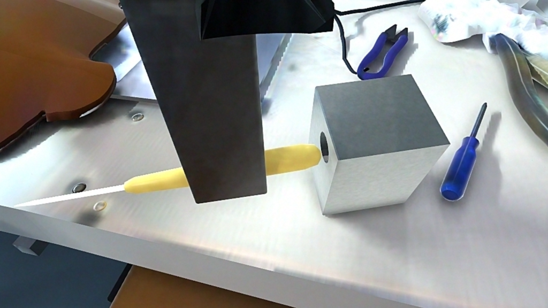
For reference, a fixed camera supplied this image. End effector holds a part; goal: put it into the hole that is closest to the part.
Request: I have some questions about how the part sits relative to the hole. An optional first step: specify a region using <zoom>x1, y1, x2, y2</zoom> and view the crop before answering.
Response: <zoom>260, 100, 370, 210</zoom>
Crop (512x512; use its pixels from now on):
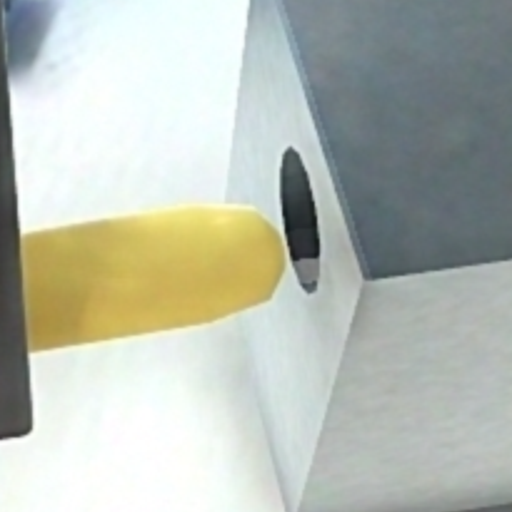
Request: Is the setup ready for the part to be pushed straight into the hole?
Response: No. Move the part 2.6 mm up in the image and 4.7 mm away from the camera. Then push it straight in.
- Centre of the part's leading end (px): (280, 250)
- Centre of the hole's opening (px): (299, 220)
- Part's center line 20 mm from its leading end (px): (70, 286)
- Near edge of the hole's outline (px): (317, 217)
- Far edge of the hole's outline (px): (283, 223)
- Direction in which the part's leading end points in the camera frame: [0.98, -0.17, 0.06]
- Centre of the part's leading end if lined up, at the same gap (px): (266, 225)
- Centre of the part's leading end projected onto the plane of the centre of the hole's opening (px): (314, 245)
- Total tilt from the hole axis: 2 deg
